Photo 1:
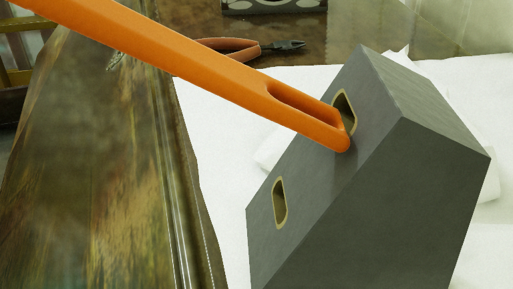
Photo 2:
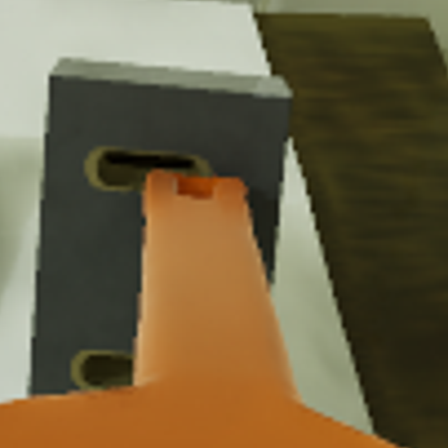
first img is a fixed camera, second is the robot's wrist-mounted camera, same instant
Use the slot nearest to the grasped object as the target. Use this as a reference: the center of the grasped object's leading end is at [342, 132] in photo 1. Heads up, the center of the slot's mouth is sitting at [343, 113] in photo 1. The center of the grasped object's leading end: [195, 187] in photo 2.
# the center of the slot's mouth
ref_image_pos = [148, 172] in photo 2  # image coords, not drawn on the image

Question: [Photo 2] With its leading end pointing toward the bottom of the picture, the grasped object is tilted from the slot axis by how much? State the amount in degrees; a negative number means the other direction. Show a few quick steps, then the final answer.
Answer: Leading end at [195, 187]
50 mm back along its center line: [198, 232]
If it were straight, that would be at [198, 235]
The difference has a component of 3.4 px toward the top of the picture
At about 5.11 px/mm, that's 3.4 / 5.11 = 0.7 mm
Its tail end leans asin(0.7 / 50) = 1° that way, so its leading end points toward the bottom of the picture
Answer: 1
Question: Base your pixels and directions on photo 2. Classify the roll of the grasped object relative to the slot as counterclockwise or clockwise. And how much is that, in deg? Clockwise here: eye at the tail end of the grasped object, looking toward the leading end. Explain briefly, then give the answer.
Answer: Across its leading end, its midline runs from [147, 182] to [243, 192]
Matched to the slot, that would run from [147, 183] to [244, 191]
So it's rolled about 1° clockwise
Answer: 1 degree clockwise
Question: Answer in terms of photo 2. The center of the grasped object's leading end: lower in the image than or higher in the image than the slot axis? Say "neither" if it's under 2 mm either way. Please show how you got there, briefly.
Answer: Leading end at [195, 187], slot at [148, 172]
Gap along the axis ≈ 1.6 mm
Pushed straight in, it lands at [195, 185]
Its miss has a component of 13.8 px toward the bottom of the picture
Scale that way ≈ 4.44 px/mm
Offset = 13.8 / 4.44 = 3.1 mm
Answer: Lower
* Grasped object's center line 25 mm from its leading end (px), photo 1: [280, 104]
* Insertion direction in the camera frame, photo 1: [0.88, 0.35, 0.32]
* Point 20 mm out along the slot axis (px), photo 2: [146, 189]
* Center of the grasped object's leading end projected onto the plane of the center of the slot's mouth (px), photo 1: [346, 134]
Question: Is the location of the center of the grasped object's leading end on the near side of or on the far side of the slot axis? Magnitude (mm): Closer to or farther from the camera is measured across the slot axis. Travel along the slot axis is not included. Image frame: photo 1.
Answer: 8.9 mm to the near side
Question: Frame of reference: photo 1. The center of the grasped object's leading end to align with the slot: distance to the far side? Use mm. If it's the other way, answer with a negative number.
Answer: 8.9
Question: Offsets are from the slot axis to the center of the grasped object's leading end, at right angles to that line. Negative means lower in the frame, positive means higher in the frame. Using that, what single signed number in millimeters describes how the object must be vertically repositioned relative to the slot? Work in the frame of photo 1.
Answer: +6.2 mm
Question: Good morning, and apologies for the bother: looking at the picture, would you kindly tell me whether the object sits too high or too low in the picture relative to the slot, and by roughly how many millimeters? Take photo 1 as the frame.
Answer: Too low, by 6.2 mm
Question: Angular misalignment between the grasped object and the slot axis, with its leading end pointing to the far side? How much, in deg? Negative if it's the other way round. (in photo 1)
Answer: 0
